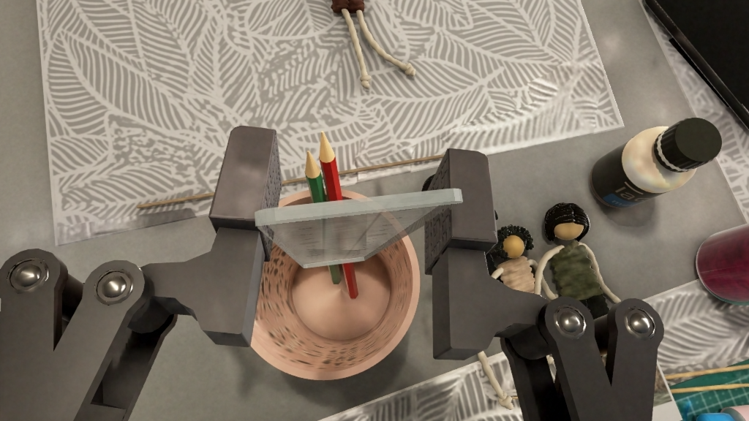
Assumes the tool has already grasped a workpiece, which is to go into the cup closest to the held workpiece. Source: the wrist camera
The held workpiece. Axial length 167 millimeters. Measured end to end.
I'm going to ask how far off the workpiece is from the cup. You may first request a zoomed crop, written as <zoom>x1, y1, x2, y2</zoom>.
<zoom>90, 31, 480, 421</zoom>
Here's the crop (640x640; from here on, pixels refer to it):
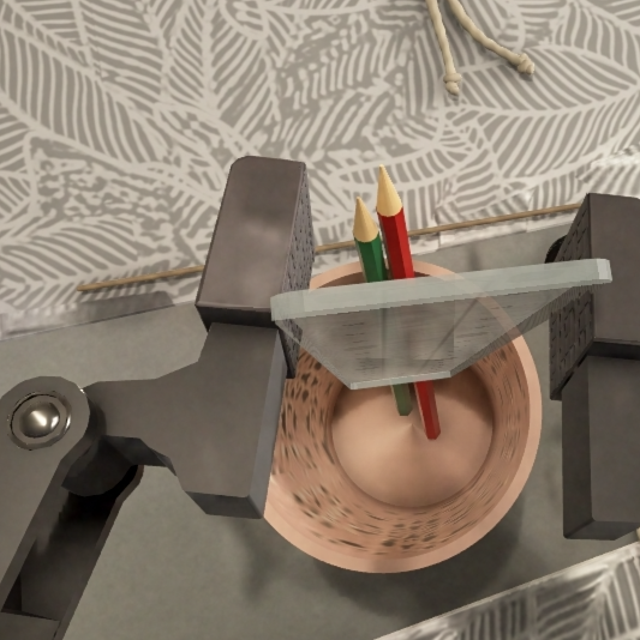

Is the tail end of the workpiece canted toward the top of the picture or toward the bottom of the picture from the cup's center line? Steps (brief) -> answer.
Leading end at (400,380)
50 mm back along its center line: (405,370)
If it were straight, that would be at (382,360)
The difference has a component of 9.8 px toward the bottom of the picture
At about 4.27 px/mm, that's 9.8 / 4.27 = 2.3 mm
Its tail end leans asin(2.3 / 50) = 3° that way, so its leading end points toward the top of the picture
So: Down

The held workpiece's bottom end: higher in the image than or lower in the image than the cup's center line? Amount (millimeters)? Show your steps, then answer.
Leading end at (400,380), cup at (385,408)
Gap along the axis ≈ 2.1 mm
Pushed straight in, it lands at (401,381)
Its miss has a component of 27.6 px toward the top of the picture
Scale that way ≈ 3.36 px/mm
Offset = 27.6 / 3.36 = 8.2 mm
So: Higher, 8.2 mm

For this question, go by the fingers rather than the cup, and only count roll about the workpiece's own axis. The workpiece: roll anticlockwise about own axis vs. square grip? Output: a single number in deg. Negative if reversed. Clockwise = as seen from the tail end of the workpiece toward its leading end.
12

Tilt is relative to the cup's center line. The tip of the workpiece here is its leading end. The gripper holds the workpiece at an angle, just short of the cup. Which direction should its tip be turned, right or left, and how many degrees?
Right, 6 degrees

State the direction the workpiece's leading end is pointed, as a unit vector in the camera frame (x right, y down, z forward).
[-0.11, 0.16, 0.98]

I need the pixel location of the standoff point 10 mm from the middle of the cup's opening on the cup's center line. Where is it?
(382,406)
